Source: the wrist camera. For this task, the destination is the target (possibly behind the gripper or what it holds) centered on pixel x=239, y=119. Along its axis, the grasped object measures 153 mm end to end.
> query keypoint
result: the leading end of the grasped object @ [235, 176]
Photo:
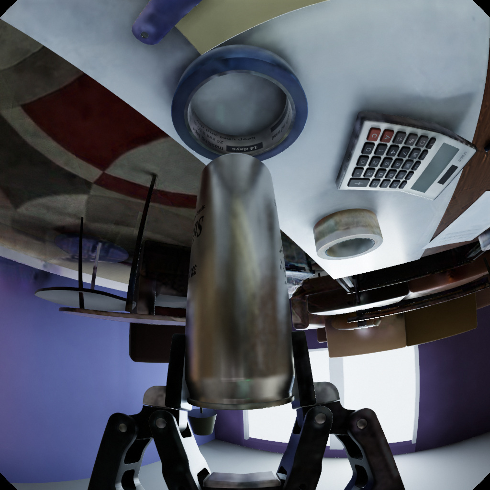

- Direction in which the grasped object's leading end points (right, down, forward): [-0.03, -0.85, 0.53]
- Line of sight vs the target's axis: 36°
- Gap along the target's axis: 17.5 mm
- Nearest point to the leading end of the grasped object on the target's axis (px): [240, 134]
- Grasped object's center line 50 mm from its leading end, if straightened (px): [237, 234]
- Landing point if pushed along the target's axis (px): [235, 160]

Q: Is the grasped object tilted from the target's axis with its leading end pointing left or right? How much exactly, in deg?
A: 0°

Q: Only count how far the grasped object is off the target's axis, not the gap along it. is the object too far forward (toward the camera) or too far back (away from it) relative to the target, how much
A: too far back, 43.7 mm

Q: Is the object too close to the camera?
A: No.

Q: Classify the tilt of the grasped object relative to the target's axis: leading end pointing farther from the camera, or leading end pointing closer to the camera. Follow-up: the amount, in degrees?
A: Farther, 10°

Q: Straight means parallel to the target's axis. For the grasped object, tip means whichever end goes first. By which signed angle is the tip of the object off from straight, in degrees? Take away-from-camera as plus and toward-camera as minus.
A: +10°

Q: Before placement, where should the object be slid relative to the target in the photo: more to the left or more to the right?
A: It should be slid more to the right.

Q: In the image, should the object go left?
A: No
